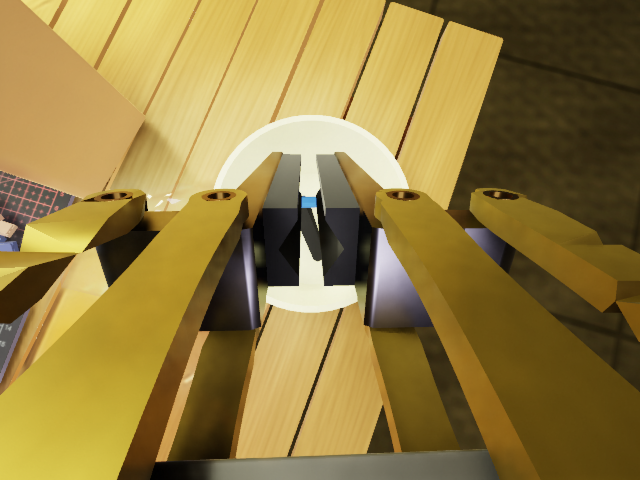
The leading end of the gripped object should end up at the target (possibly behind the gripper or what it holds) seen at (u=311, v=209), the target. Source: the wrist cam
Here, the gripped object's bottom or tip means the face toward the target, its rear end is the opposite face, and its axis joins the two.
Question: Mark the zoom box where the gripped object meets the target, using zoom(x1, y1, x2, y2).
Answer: zoom(130, 40, 510, 420)
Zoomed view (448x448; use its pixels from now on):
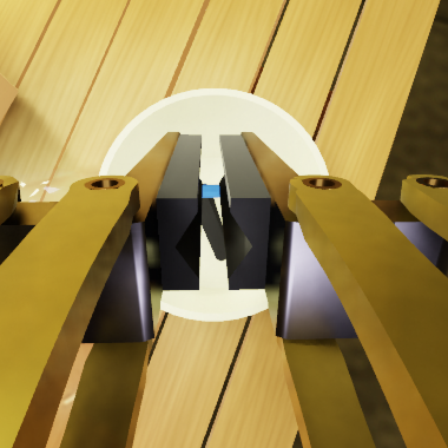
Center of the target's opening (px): [213, 200]
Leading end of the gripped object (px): [210, 192]
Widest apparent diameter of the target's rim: 222 px
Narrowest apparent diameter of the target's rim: 217 px
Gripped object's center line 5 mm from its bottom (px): [210, 189]
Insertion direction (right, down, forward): [0.00, 0.13, 0.99]

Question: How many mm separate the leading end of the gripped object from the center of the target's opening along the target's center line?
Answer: Hard to tell when looking along the axis: about 0 to 15 mm. A look from the side would help.
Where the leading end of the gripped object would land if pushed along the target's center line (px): [211, 199]
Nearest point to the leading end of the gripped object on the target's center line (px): [212, 193]
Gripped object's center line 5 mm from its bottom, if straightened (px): [210, 189]

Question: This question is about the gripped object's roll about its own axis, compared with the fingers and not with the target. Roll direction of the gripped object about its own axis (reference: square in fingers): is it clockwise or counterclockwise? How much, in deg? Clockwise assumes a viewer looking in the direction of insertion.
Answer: 1° counterclockwise

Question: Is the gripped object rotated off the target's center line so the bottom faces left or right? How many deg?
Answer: 2° left

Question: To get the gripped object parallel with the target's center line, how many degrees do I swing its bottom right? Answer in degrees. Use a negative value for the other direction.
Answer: 2
